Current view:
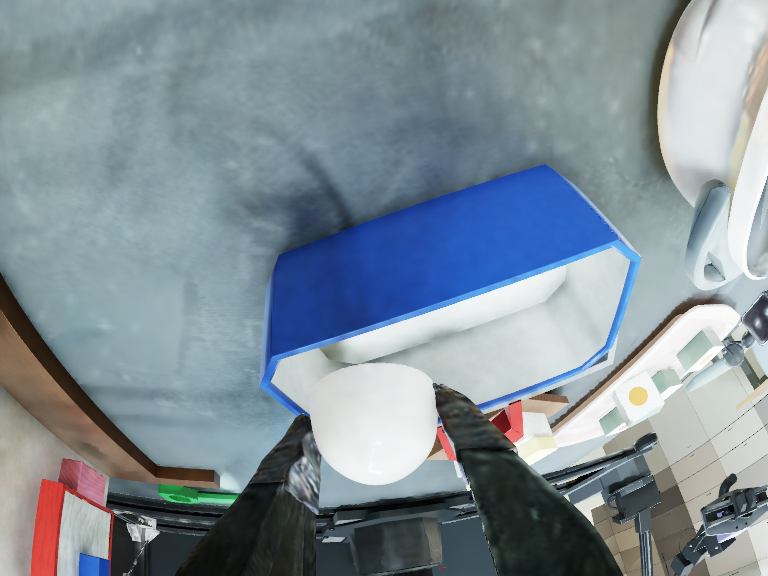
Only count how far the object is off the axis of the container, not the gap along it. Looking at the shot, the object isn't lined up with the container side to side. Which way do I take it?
Right

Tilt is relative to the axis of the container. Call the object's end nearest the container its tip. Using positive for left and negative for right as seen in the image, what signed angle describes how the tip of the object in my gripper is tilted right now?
-3.2°
